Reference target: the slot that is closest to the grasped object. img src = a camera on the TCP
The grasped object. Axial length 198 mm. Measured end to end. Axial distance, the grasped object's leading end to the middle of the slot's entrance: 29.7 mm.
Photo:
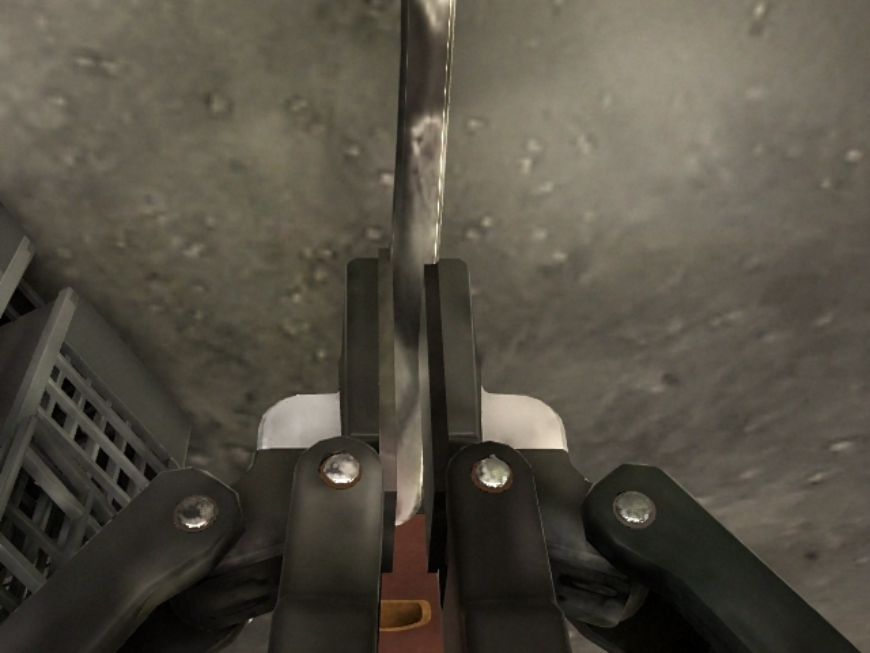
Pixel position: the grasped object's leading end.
(392, 522)
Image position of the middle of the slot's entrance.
(386, 615)
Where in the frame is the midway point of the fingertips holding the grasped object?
(407, 297)
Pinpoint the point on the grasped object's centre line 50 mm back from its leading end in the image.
(401, 379)
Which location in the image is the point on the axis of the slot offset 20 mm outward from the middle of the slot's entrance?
(389, 557)
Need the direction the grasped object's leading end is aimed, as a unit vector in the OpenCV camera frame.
[-0.06, 0.67, 0.74]
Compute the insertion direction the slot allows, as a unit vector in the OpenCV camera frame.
[-0.06, 0.81, 0.58]
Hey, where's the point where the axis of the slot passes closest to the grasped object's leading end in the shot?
(391, 527)
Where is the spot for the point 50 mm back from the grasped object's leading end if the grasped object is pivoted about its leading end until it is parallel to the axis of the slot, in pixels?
(403, 340)
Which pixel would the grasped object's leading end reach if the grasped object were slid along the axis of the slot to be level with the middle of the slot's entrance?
(387, 609)
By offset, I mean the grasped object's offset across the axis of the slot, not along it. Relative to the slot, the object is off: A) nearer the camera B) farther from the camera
B
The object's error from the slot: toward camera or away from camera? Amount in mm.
Away from camera, 2 mm.
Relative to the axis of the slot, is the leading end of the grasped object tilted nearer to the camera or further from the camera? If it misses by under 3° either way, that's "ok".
Further
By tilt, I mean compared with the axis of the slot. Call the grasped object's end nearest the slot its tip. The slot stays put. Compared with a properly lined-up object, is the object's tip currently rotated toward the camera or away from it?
The tip is rotated 12.3° away from the camera.
